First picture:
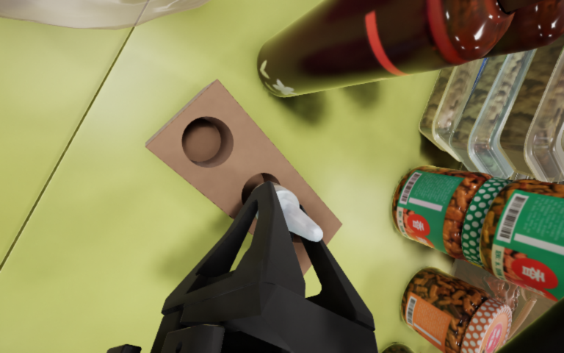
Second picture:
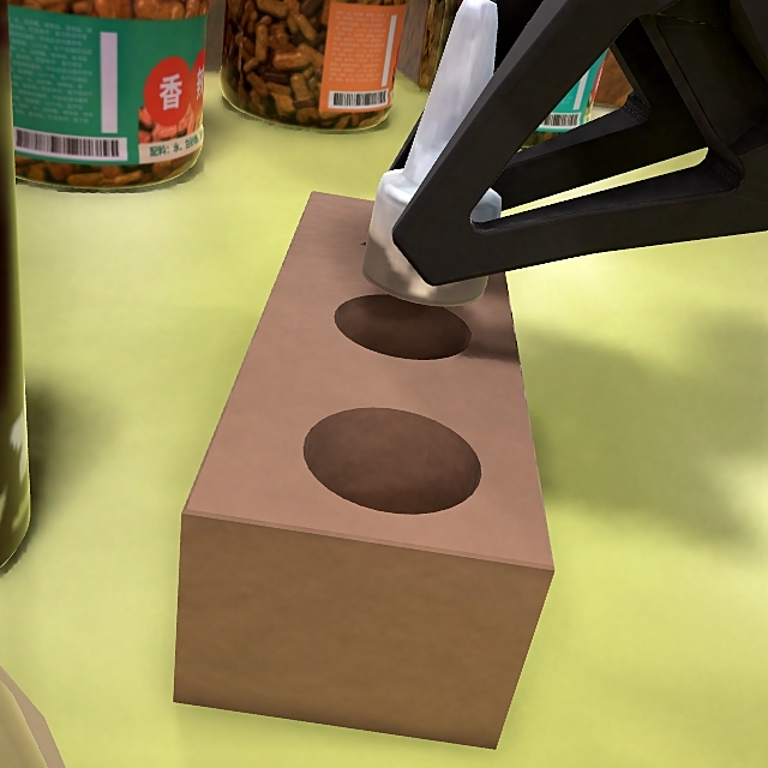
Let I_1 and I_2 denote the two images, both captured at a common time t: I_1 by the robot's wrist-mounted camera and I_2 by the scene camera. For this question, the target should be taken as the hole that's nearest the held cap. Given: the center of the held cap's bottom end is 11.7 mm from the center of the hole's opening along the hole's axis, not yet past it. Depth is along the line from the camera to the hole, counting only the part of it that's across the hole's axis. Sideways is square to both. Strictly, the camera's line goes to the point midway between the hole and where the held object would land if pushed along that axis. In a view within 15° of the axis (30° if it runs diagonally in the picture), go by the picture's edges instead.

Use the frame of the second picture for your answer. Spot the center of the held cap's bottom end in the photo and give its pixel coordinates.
(422, 280)
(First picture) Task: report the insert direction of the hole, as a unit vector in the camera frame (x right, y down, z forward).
[-0.48, -0.18, 0.86]
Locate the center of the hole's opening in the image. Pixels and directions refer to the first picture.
(262, 194)
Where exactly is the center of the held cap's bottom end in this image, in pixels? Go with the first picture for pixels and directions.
(267, 201)
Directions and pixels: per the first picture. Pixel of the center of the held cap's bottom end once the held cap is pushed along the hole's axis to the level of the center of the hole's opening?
(260, 197)
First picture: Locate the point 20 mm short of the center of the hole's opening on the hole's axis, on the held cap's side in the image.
(274, 201)
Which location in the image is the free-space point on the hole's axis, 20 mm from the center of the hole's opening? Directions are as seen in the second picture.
(418, 243)
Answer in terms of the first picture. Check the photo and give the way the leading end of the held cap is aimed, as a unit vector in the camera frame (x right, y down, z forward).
[-0.47, -0.20, 0.86]
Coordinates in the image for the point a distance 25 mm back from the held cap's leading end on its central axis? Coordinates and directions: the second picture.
(445, 170)
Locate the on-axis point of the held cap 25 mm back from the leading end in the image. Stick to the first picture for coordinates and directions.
(284, 213)
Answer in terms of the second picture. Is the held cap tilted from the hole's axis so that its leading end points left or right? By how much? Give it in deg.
1° left
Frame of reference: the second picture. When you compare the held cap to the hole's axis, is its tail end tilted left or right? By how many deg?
1° right
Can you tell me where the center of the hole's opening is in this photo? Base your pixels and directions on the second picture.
(403, 325)
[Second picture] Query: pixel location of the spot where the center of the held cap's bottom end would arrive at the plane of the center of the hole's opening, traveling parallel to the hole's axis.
(414, 326)
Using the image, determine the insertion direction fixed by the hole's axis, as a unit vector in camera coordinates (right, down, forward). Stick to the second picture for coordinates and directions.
[-0.15, 0.85, 0.50]
